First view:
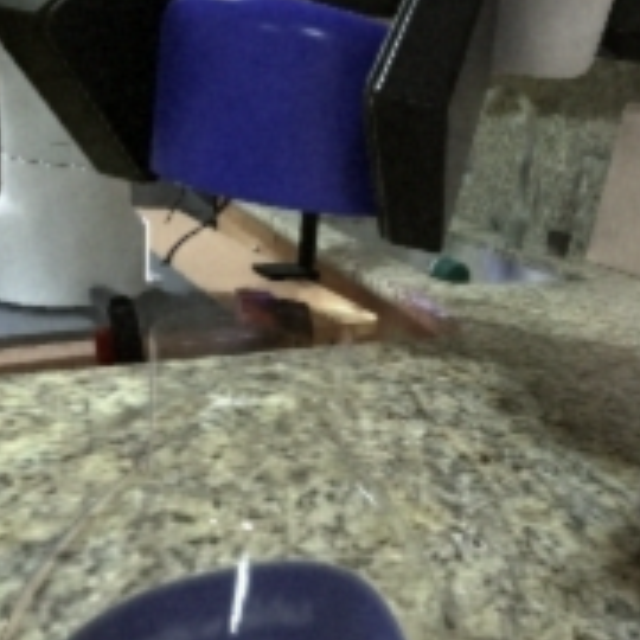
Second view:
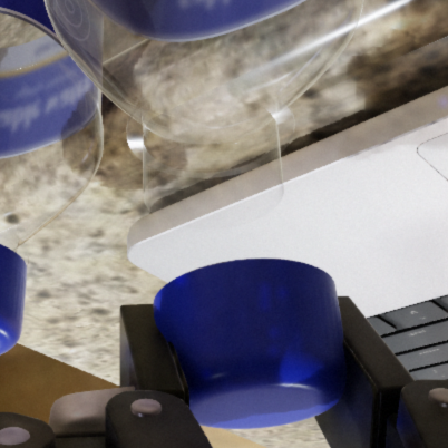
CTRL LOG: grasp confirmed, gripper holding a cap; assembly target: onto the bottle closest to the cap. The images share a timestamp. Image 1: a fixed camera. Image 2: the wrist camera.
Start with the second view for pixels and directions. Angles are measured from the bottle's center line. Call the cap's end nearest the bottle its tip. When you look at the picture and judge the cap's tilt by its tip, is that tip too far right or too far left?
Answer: The tip is too far left.
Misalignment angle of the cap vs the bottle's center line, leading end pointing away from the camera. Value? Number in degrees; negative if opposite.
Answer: -1
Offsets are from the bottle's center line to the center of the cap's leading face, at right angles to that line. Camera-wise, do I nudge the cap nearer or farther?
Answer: nearer
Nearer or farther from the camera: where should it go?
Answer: nearer
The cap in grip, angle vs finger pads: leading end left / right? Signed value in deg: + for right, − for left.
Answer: 0
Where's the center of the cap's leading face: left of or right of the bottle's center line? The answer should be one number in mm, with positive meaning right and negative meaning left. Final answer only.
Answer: 4
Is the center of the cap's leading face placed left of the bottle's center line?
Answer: No
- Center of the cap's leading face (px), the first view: (293, 190)
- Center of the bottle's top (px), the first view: (256, 329)
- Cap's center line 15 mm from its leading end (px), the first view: (307, 65)
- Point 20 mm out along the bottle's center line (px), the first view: (264, 182)
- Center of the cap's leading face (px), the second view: (242, 296)
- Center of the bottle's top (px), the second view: (213, 195)
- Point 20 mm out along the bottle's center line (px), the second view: (218, 295)
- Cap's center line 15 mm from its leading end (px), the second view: (253, 379)
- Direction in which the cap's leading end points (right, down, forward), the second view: [-0.03, -0.88, 0.47]
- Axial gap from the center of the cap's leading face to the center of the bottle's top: 20 mm
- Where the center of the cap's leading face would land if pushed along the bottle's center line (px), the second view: (236, 199)
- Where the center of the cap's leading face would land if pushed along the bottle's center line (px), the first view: (283, 337)
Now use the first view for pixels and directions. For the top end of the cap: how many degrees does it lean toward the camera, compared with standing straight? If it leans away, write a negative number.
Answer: +2°
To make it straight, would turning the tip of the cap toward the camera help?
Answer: Yes
